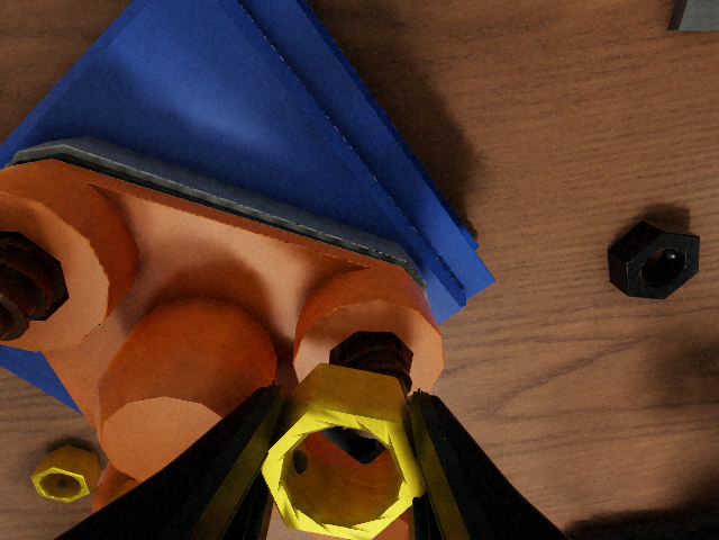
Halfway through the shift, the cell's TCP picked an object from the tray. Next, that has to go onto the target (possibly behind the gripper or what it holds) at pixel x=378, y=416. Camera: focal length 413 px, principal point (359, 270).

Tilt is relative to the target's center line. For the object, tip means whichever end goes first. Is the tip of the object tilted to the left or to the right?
The tip is tilted to the right.
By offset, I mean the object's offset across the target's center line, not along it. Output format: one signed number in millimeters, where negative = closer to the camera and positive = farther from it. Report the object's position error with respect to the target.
-3.8
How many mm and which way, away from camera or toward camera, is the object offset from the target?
3.8 mm toward the camera.
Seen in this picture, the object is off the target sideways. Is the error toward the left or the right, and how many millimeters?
Toward the left, 8.0 mm
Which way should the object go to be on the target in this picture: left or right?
right
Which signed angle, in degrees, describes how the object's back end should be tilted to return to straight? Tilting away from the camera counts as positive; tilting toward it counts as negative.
+13°
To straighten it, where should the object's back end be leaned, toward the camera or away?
It should be leaned away from the camera.
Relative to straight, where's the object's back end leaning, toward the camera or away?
It's leaning toward the camera.
